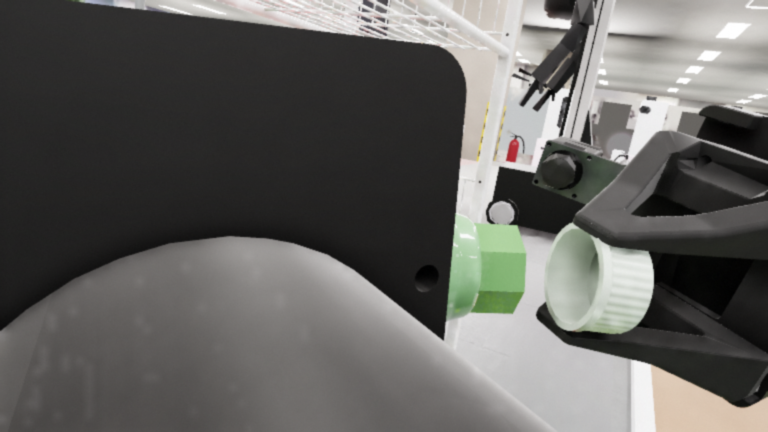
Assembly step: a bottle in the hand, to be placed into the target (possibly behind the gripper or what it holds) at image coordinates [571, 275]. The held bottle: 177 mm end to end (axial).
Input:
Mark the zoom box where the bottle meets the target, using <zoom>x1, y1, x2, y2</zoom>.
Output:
<zoom>410, 150, 640, 380</zoom>
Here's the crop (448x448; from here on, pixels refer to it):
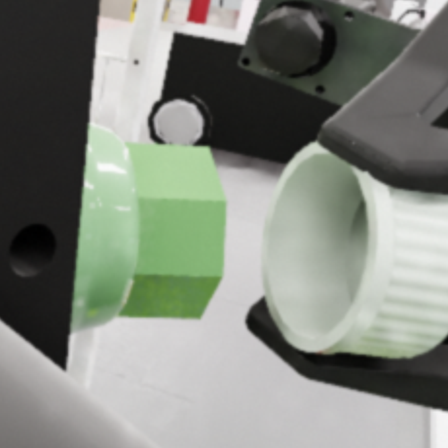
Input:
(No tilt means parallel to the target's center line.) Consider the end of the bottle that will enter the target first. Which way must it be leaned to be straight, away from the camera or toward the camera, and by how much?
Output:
Away from the camera, 1.9°
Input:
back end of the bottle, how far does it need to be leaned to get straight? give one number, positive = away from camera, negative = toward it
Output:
-1.9°
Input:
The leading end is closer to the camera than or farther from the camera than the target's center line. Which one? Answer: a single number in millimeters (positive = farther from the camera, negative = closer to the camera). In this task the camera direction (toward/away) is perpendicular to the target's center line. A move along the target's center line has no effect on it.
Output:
0
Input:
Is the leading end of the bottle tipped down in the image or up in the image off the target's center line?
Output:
Up
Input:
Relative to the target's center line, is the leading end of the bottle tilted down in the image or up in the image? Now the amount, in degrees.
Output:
Up, 4.7°
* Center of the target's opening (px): (314, 244)
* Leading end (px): (191, 229)
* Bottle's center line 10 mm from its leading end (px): (126, 226)
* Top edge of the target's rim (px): (323, 151)
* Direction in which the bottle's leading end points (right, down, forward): [0.99, 0.05, 0.12]
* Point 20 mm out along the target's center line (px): (190, 229)
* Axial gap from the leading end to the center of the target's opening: 20 mm
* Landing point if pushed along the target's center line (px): (312, 244)
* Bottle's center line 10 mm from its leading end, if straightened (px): (127, 221)
